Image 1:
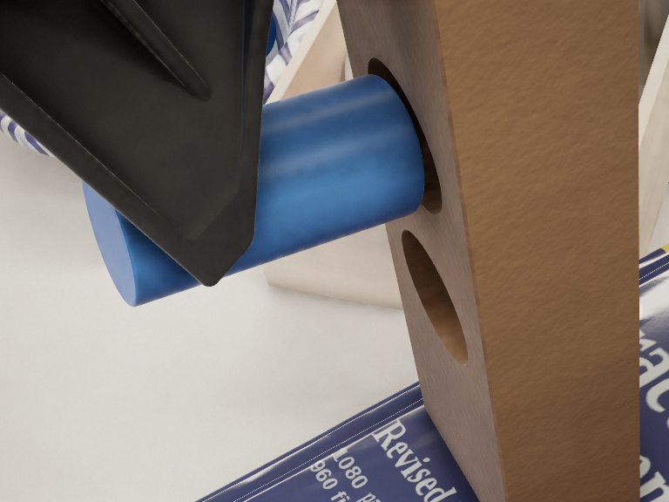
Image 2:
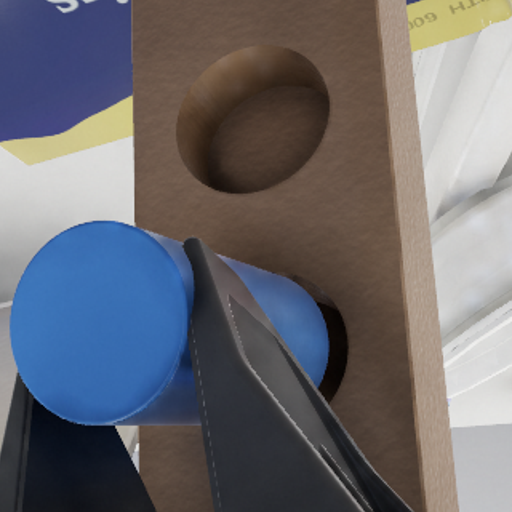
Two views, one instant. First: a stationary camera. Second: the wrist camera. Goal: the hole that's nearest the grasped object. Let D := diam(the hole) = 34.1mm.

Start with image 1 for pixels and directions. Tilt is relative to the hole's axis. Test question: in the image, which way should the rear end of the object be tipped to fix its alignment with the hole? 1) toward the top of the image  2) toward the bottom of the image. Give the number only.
2

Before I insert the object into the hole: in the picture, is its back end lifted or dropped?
Lifted

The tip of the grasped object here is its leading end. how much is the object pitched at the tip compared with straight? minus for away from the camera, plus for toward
-11°
